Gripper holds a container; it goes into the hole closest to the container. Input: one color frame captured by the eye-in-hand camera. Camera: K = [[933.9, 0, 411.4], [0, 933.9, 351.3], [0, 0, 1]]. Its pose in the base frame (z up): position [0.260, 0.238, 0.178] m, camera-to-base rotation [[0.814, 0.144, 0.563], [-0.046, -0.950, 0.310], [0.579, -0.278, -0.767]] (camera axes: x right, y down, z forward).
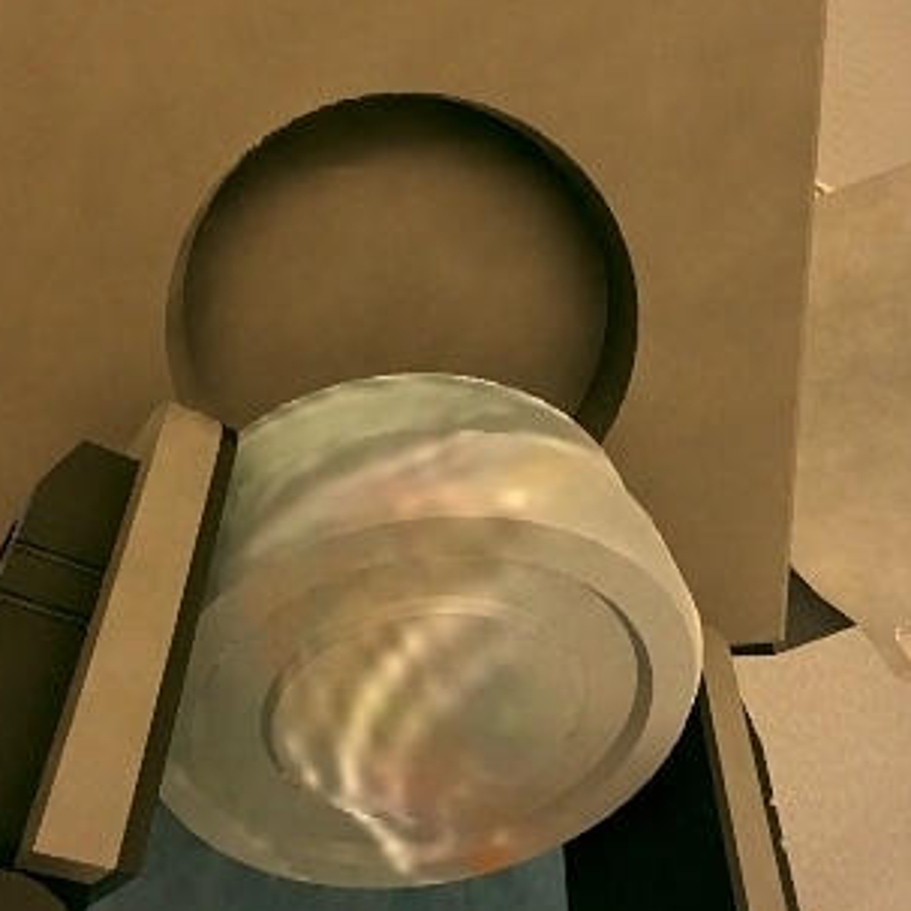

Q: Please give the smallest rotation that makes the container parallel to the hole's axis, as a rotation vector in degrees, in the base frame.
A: [-13, -2, -10]
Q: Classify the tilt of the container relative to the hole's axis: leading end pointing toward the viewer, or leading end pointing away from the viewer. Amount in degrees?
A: toward, 16°
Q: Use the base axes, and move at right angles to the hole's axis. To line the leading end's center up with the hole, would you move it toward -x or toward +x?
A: -x
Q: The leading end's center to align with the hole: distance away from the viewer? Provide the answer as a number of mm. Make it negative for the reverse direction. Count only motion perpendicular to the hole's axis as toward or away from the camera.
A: -20.8
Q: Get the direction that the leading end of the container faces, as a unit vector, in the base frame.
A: [0.31, 0.75, -0.58]
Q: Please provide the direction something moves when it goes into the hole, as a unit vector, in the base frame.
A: [0.44, 0.54, -0.72]
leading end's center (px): [400, 559]
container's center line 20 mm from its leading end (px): [424, 710]
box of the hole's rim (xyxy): [165, 92, 638, 553]
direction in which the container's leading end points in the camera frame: [-0.12, -0.51, 0.85]
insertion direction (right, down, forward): [-0.09, -0.25, 0.97]
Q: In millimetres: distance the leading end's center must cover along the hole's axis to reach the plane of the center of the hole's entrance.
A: Hard to tell when looking along the axis: probably 13 to 25 mm. A look from the side would help.
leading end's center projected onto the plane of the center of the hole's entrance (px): [391, 504]
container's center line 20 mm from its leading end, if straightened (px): [417, 662]
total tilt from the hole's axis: 16°
